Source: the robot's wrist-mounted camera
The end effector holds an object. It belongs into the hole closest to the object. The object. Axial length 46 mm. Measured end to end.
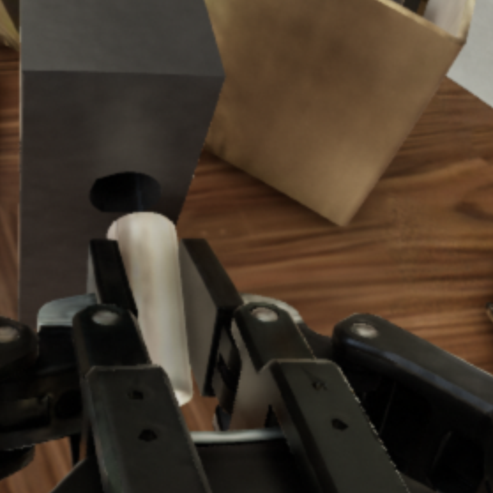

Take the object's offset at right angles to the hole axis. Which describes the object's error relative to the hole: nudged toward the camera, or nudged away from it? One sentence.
It's nudged away from the camera.
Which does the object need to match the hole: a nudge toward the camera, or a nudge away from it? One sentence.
It needs a nudge toward the camera.
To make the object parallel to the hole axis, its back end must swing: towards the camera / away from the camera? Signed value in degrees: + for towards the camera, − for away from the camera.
+1.1
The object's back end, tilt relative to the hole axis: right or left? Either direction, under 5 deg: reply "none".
none
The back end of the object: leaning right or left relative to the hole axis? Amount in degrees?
0.4 deg left
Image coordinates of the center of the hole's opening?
[124, 193]
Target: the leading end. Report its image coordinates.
[139, 228]
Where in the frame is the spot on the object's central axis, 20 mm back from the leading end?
[146, 298]
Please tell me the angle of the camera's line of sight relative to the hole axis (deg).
54.3
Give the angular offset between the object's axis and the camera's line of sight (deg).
58.4
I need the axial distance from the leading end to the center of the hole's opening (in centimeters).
0.7
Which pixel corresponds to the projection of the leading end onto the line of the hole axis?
[126, 216]
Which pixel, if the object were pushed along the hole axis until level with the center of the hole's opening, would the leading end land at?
[137, 205]
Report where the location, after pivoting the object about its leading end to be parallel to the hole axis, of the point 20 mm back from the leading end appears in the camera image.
[147, 298]
